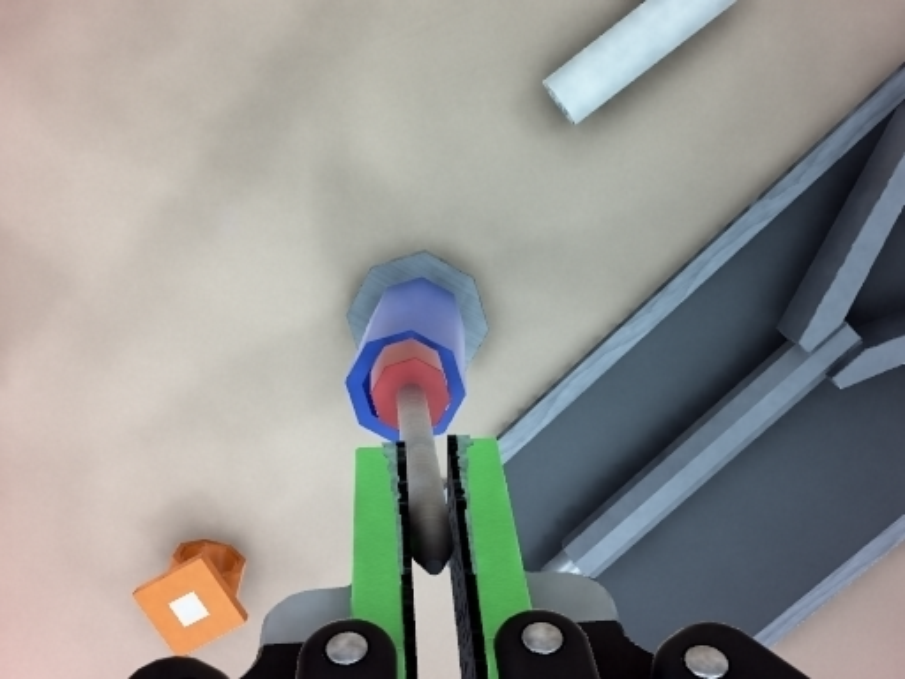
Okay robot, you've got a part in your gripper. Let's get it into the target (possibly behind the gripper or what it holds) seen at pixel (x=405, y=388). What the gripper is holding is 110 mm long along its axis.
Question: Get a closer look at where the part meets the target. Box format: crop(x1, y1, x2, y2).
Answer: crop(300, 260, 490, 450)
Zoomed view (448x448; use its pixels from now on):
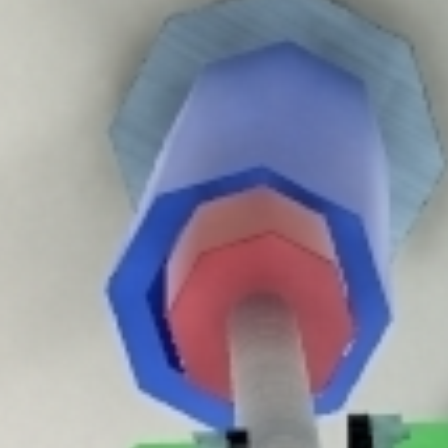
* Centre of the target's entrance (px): x=248, y=305
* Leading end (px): x=255, y=270
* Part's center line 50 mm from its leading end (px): x=275, y=417
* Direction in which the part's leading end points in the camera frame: [-0.08, -0.22, 0.97]
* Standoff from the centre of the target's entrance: 4 mm
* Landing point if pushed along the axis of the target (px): x=256, y=261
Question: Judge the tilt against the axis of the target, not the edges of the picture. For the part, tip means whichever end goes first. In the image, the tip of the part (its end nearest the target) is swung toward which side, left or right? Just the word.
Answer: left
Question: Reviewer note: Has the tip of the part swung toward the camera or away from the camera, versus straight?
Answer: The tip has swung 2° away from the camera.
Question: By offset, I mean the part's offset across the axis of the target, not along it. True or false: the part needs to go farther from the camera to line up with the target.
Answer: True
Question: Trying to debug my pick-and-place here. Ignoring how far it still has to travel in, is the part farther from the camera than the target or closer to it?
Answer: Closer
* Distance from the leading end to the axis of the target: 5 mm
